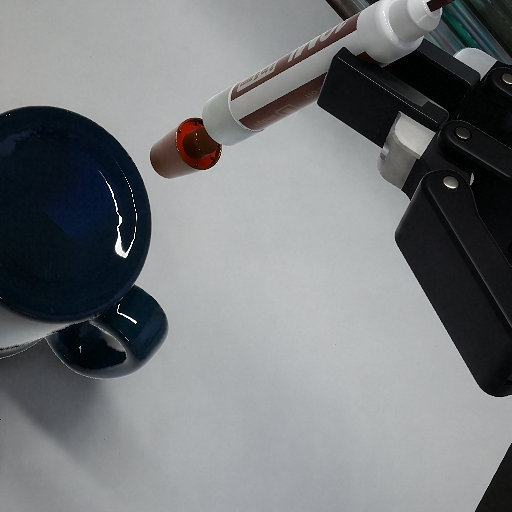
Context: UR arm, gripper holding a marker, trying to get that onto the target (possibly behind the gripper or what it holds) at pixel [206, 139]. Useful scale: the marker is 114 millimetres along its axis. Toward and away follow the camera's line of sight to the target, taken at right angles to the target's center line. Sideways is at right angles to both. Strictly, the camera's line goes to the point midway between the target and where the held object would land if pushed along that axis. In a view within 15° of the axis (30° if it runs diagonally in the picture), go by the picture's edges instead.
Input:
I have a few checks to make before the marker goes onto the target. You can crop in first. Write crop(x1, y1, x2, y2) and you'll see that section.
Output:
crop(170, 80, 300, 210)
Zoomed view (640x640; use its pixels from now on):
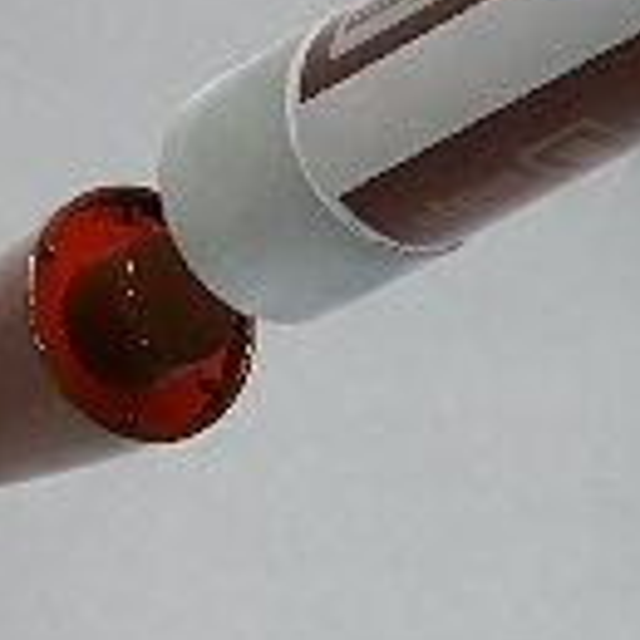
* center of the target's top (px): (181, 293)
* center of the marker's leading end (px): (265, 201)
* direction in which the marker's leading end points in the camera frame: [-0.57, 0.23, 0.79]
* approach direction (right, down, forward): [-0.54, 0.18, 0.82]
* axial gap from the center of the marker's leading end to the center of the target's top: 16.7 mm
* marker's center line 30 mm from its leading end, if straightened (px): (508, 80)
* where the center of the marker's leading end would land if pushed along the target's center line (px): (141, 263)
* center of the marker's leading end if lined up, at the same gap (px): (306, 232)
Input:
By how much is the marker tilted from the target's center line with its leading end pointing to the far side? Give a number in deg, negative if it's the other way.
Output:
-3
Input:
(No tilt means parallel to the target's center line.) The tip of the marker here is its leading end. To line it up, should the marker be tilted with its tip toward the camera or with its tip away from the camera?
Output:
Tilt it 3° with its tip away from the camera.
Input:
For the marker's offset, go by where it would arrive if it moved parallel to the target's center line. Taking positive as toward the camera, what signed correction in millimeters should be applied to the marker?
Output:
-1.9 mm
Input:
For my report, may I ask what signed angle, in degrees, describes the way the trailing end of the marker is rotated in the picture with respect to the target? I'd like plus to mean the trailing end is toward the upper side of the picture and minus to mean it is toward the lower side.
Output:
+2°
